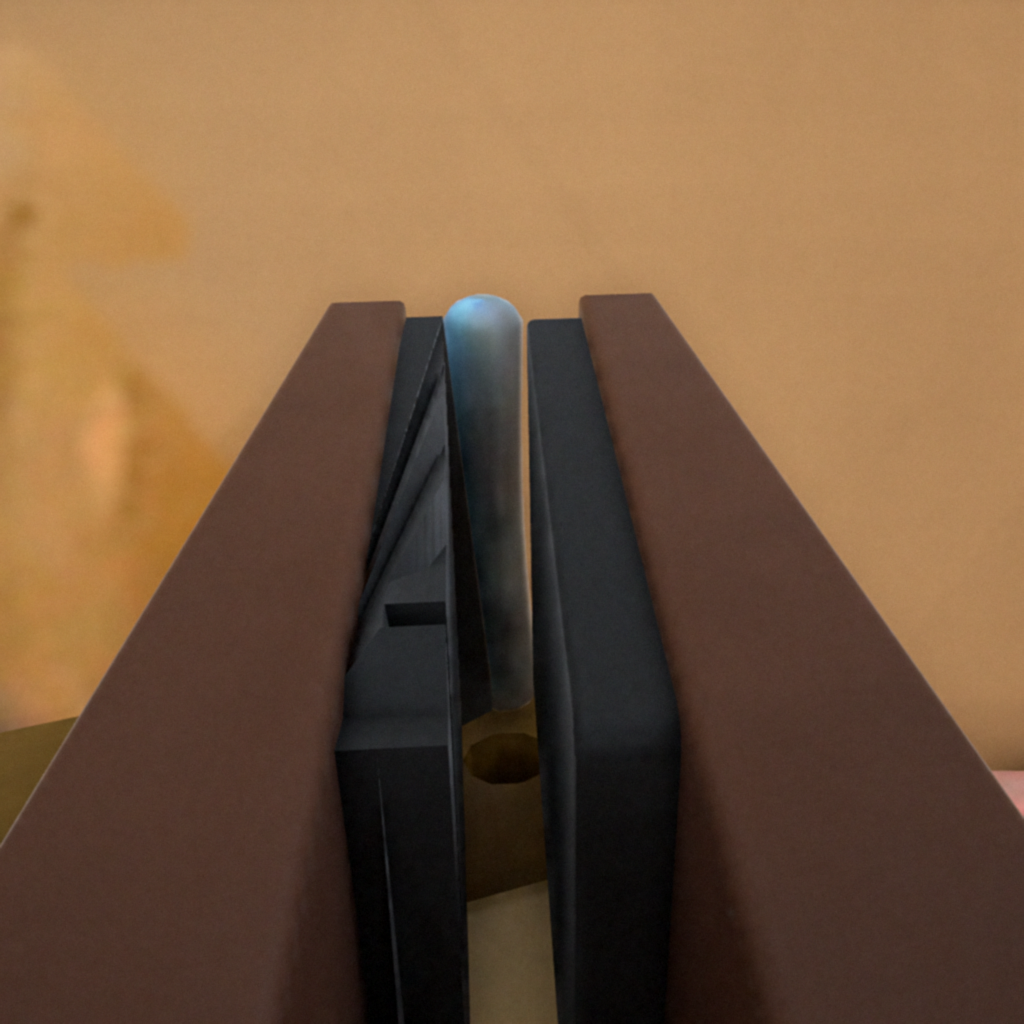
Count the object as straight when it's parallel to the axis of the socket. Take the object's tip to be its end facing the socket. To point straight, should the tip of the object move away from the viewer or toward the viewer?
toward

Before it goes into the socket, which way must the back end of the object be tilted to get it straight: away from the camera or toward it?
The back end must be tilted 4° away from the camera.

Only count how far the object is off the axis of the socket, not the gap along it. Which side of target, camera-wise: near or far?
Far.

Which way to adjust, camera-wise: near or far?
Near.

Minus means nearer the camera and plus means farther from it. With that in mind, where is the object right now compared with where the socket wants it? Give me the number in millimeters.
+5.1 mm
